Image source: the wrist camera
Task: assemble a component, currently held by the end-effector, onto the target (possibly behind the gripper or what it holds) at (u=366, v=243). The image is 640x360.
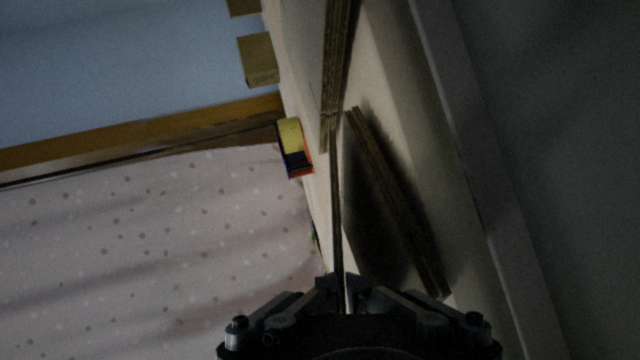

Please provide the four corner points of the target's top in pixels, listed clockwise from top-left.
(343, 110), (430, 300), (385, 349), (339, 218)
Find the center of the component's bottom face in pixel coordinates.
(338, 270)
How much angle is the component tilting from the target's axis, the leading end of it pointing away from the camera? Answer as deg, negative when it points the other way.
-5
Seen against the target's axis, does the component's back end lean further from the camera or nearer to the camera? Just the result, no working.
Further
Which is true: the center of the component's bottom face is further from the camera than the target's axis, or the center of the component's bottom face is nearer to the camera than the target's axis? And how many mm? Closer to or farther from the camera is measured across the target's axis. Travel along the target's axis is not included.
Hard to tell from this view: somewhere between 26.0 mm nearer and 6.0 mm nearer. I'd look again from closer, or from another side.
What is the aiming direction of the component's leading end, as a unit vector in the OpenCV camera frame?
[1.00, -0.02, -0.01]
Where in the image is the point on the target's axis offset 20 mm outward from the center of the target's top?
(348, 248)
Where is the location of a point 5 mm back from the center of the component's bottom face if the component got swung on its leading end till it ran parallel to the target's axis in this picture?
(333, 271)
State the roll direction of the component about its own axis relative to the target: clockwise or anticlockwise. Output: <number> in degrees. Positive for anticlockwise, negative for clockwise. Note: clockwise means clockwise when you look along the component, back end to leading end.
3
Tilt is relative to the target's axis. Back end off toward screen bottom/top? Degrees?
Toward screen top, 14°
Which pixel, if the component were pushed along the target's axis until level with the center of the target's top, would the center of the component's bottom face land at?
(374, 260)
